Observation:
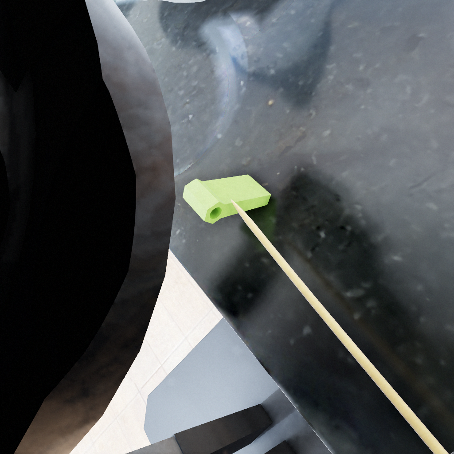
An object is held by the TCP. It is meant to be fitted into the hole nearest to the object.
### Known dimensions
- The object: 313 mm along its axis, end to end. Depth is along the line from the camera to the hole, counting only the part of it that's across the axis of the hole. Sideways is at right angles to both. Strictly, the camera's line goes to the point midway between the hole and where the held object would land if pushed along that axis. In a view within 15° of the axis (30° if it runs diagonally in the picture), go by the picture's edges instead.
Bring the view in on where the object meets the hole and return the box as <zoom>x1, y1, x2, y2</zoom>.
<zoom>180, 140, 280, 240</zoom>
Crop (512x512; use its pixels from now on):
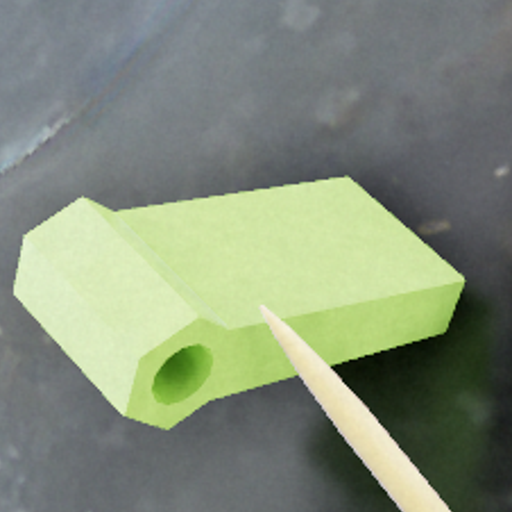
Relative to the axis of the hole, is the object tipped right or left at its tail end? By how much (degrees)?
Left, 4.5°
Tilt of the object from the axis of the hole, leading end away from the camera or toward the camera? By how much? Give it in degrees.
Away, 3.3°
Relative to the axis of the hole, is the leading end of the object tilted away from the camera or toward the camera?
Away
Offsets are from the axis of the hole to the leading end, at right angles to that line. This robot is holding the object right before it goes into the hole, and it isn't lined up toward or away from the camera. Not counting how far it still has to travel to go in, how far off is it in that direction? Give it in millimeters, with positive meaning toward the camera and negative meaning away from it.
+7.5 mm
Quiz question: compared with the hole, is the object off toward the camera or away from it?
Toward it
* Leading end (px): (261, 307)
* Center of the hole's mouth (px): (182, 374)
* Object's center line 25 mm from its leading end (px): (370, 437)
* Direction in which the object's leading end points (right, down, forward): [-0.49, -0.64, 0.58]
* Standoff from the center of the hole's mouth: 6.5 mm
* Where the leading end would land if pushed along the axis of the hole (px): (231, 277)
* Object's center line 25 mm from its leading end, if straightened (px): (387, 430)
